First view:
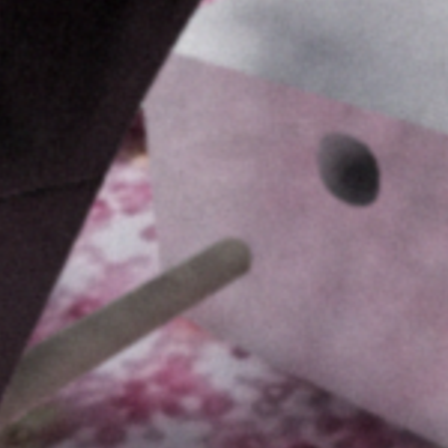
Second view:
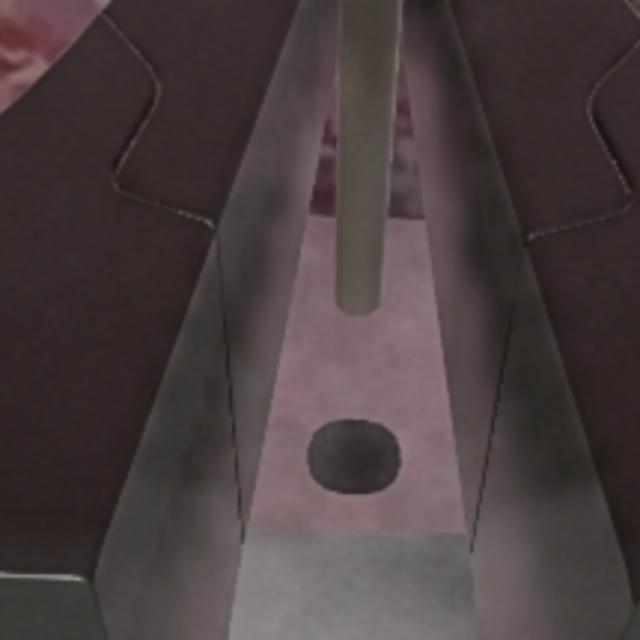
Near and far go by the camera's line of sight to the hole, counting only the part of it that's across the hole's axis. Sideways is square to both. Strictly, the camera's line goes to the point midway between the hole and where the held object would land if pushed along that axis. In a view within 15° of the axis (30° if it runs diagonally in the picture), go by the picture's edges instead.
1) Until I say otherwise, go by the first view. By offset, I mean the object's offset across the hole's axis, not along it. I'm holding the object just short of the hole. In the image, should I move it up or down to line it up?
up
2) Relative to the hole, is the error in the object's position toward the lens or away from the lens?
Away from the lens
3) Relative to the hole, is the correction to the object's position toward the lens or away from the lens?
Toward the lens
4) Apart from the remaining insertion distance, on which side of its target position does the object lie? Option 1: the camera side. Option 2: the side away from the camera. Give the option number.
2
